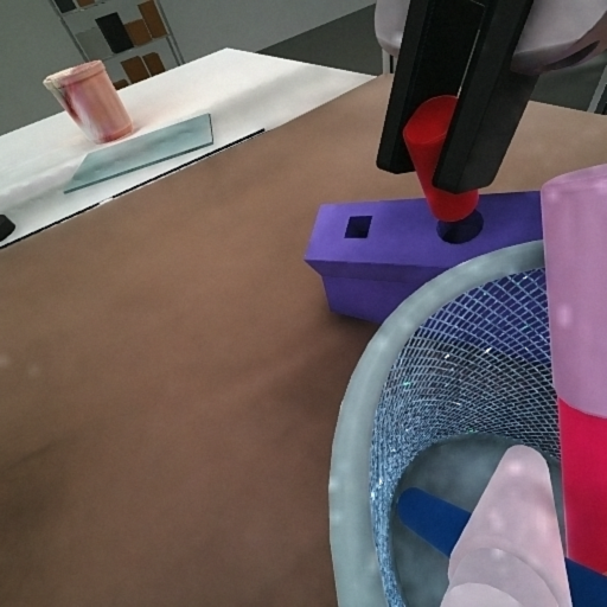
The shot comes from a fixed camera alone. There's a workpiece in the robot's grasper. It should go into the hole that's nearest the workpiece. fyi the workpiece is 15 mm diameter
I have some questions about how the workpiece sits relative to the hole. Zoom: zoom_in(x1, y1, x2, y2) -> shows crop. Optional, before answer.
zoom_in(290, 50, 550, 310)
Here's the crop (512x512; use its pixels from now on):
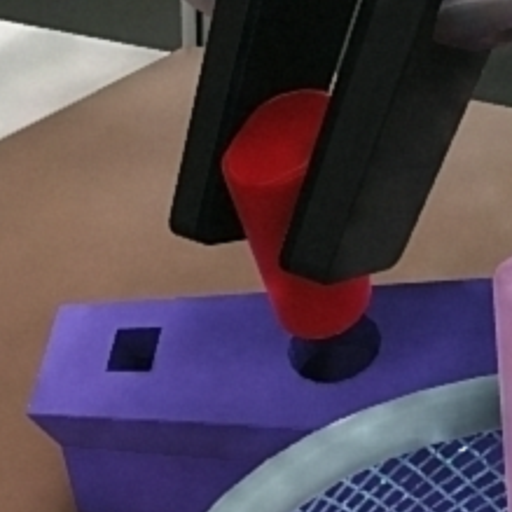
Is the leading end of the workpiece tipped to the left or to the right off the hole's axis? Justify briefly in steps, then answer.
Leading end at (322, 304)
30 mm back along its center line: (293, 188)
If it were straight, that would be at (300, 177)
The difference has a component of 9.0 px to the left
At about 8.35 px/mm, that's 9.0 / 8.35 = 1.1 mm
Its rear end leans asin(1.1 / 30) = 2° that way, so its leading end points to the right
Answer: right
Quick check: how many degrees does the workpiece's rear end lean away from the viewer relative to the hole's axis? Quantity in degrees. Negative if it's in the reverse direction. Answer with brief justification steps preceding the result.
If it were straight, the workpiece would be seen about 35° from end-on
It's seen about 33° from end-on
Its rear end leans 35 - 33 = 2° toward the viewer, so its leading end points away from the viewer
Answer: -2
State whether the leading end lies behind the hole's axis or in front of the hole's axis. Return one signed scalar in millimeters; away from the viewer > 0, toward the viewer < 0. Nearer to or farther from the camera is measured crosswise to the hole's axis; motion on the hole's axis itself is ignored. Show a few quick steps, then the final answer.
Leading end at (322, 304), hole at (332, 345)
Gap along the axis ≈ 16.5 mm
Pushed straight in, it lands at (331, 353)
Its miss has a component of 6.8 px toward the viewer
Scale that way ≈ 4.32 px/mm
Offset = 6.8 / 4.32 = 1.6 mm
Answer: -1.6
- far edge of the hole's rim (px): (326, 311)
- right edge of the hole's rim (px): (381, 334)
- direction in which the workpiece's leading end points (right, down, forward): [0.52, 0.28, 0.81]
